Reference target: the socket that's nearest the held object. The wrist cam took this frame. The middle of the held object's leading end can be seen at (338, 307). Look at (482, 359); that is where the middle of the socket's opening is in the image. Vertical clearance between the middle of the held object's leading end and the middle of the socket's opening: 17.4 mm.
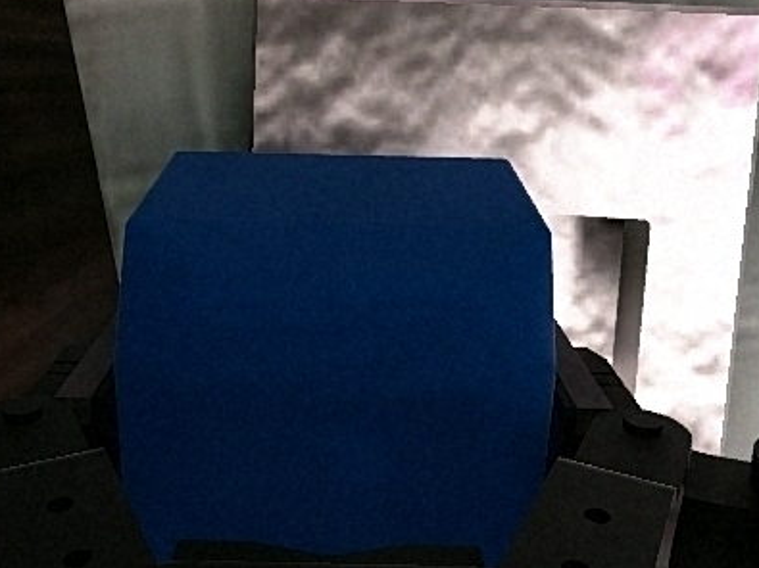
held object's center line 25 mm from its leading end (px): (336, 374)
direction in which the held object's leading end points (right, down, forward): [0.01, -0.32, 0.95]
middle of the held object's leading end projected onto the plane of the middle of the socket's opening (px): (345, 286)

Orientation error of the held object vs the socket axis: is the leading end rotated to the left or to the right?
left

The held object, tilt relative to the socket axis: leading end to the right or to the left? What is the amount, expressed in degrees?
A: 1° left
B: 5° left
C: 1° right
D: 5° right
B

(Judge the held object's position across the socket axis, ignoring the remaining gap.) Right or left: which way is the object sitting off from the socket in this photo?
left

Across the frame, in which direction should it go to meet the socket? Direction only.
right

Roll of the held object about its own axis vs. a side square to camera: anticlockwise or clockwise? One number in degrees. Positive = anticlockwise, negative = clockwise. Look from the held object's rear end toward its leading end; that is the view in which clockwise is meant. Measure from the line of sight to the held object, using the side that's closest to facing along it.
+1

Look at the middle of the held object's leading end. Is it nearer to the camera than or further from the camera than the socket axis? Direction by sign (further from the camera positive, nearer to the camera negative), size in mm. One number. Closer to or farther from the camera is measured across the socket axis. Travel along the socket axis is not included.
-15.2

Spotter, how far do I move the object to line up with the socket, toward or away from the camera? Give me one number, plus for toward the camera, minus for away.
-15.2 mm

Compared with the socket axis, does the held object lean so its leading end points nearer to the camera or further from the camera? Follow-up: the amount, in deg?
12° nearer

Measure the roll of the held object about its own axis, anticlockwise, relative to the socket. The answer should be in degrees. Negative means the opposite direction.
+1

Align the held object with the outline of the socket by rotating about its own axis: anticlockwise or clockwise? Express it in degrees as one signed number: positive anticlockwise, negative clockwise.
-1
